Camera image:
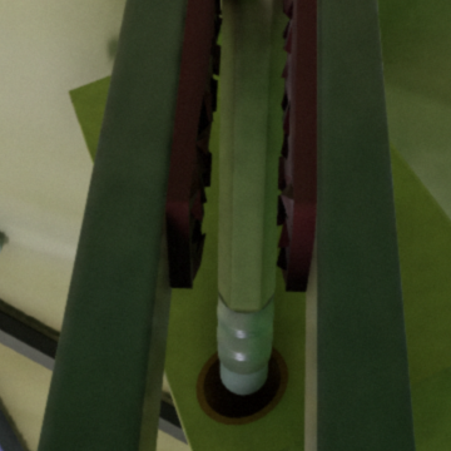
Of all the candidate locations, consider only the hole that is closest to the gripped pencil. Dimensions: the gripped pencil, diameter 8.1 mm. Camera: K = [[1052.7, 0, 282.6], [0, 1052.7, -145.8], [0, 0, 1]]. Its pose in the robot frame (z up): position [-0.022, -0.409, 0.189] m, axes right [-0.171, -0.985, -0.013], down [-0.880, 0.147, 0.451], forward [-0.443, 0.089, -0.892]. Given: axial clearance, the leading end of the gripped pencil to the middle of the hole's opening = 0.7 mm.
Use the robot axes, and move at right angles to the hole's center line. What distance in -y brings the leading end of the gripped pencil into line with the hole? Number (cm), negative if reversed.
-0.04
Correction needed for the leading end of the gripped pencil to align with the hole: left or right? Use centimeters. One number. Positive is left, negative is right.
+0.04
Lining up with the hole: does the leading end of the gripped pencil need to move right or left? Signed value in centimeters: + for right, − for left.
-0.04
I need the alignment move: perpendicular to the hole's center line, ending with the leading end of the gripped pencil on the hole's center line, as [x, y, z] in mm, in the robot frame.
[0.0, 0.4, 0.2]
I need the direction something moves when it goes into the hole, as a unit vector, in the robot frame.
[-1.00, 0.00, 0.00]
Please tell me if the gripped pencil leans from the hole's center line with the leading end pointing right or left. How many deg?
left, 12°
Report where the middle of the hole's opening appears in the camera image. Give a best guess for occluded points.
(242, 381)
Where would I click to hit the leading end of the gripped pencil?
(243, 376)
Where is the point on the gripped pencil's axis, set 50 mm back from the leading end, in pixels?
(251, 111)
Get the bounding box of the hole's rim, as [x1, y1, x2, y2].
[203, 346, 281, 418]
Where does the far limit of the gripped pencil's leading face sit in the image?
(238, 356)
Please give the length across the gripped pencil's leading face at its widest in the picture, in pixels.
47 px
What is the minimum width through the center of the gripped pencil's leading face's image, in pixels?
42 px
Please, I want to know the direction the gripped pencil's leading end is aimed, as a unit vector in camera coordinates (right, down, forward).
[-0.04, 0.89, 0.45]
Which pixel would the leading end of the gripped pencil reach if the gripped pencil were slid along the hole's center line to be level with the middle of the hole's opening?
(244, 379)
